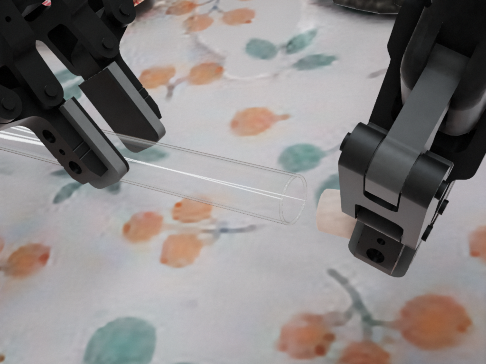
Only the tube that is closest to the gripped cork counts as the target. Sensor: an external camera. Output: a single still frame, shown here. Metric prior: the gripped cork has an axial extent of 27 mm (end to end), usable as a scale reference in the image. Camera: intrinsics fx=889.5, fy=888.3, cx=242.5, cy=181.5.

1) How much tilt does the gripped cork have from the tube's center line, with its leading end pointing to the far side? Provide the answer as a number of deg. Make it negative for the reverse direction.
-8.1
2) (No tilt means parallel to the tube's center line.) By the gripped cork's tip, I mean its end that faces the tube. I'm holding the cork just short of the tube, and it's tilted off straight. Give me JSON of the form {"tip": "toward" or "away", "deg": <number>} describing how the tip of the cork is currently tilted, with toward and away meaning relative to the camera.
{"tip": "toward", "deg": 8.1}
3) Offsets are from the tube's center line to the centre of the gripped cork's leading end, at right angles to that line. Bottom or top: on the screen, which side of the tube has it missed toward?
bottom
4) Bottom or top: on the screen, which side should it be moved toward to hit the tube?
top
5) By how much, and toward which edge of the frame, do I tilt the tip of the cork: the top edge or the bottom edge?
3.3° toward the top edge
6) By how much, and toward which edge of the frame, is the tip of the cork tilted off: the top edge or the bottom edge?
3.3° toward the bottom edge
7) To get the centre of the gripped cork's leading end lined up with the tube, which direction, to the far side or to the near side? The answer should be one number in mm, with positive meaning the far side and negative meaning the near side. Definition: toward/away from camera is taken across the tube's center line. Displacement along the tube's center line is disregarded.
-0.7
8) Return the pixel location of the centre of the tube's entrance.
x=294, y=200
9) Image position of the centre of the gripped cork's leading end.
x=322, y=209
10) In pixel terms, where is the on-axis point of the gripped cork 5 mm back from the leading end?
x=335, y=212
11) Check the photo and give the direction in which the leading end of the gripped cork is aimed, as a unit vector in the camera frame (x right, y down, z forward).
[-0.91, -0.16, 0.38]
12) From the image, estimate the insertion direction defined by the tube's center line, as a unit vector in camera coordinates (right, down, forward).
[-0.84, -0.20, 0.50]
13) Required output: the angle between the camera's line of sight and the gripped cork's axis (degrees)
73.3
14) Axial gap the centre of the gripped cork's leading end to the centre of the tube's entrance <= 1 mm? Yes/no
no
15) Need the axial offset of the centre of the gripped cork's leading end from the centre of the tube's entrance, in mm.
11.7
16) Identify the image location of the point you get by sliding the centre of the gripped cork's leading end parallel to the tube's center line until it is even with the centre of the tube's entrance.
x=295, y=202
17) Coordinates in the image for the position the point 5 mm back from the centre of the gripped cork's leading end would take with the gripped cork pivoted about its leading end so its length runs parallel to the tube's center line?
x=334, y=212
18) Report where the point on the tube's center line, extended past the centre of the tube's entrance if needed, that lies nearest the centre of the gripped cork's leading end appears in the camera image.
x=322, y=207
